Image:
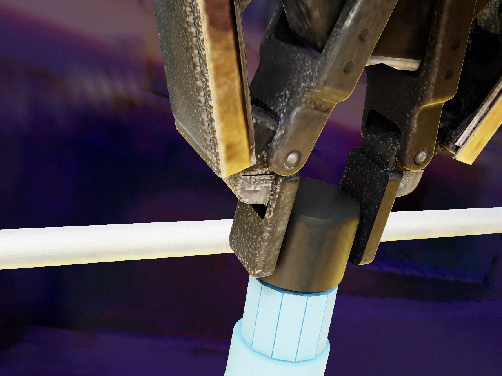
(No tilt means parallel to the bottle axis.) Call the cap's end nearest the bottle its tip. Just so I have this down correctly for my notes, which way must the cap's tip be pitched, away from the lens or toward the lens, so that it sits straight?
Toward

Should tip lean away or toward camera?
toward

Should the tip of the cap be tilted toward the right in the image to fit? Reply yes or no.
yes

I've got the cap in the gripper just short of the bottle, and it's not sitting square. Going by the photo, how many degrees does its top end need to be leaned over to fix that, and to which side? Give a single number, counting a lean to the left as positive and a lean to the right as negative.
2°

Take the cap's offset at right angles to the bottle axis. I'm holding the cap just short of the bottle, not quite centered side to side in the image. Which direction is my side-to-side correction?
Rightward.

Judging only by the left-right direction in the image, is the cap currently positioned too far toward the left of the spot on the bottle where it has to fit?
Yes

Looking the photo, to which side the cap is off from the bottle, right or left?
Left
